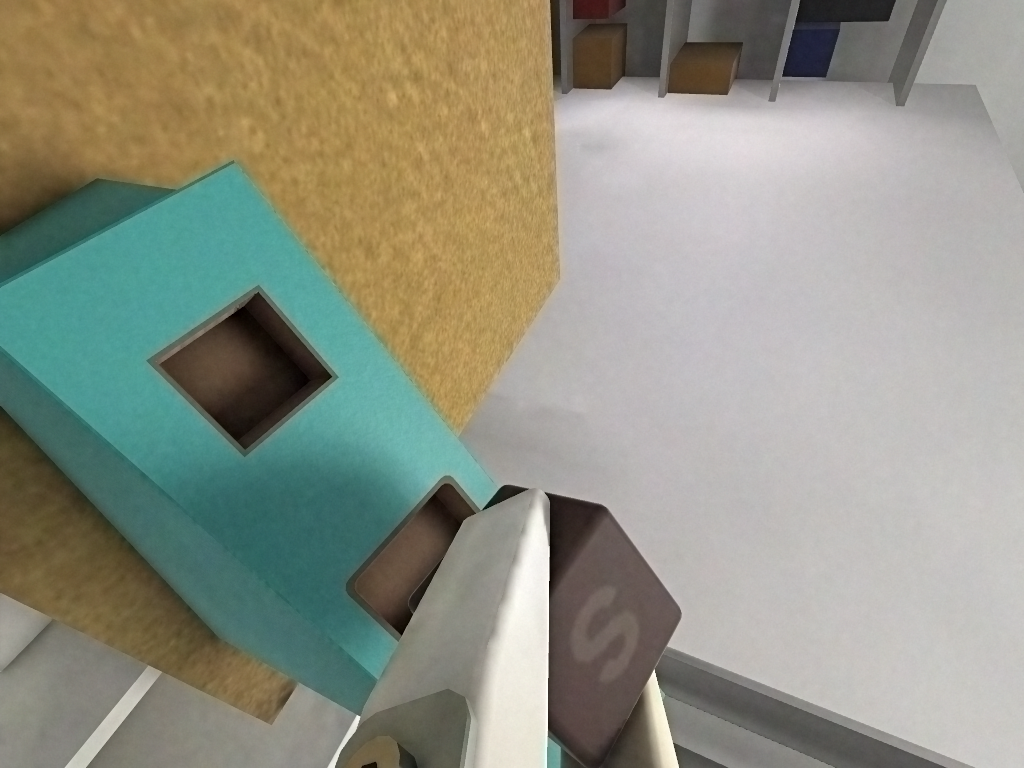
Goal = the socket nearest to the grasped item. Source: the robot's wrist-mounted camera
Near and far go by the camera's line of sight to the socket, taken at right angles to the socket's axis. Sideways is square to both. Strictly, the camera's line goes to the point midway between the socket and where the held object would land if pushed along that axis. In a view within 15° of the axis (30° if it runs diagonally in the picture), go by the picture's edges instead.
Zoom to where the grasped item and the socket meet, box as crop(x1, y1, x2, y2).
crop(270, 288, 750, 768)
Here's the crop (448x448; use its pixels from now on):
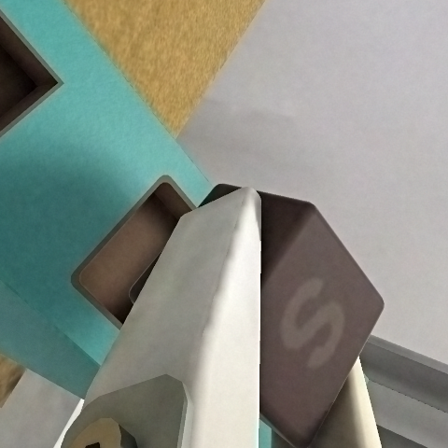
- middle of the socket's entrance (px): (160, 266)
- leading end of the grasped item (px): (213, 276)
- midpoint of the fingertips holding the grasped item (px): (267, 263)
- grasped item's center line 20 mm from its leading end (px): (269, 305)
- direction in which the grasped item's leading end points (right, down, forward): [-0.57, 0.04, 0.82]
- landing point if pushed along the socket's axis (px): (159, 250)
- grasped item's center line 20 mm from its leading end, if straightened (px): (269, 304)
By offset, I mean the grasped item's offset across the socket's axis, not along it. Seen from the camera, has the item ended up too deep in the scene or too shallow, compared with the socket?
Too shallow
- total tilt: 1°
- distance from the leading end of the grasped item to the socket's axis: 4.4 mm
